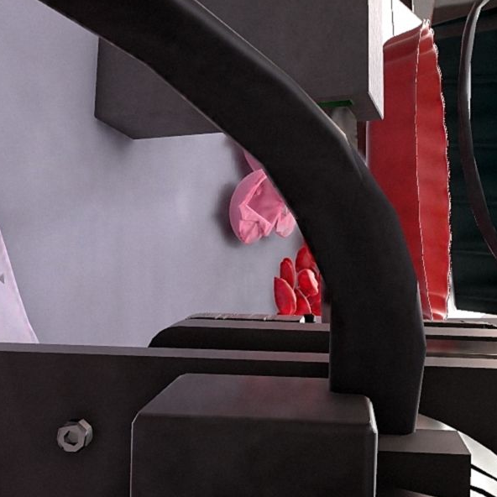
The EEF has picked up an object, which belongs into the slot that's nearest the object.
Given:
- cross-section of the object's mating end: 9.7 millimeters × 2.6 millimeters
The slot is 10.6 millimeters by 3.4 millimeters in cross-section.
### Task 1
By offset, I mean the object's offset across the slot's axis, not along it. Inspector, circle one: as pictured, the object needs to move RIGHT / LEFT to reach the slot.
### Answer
Left
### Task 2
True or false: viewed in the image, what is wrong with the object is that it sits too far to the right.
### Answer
True
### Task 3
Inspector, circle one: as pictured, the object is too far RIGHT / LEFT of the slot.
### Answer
Right
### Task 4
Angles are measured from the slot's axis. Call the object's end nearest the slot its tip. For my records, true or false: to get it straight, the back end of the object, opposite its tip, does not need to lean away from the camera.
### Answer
True
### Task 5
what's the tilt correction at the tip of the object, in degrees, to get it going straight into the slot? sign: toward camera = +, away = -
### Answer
-8°
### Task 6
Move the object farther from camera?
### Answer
No
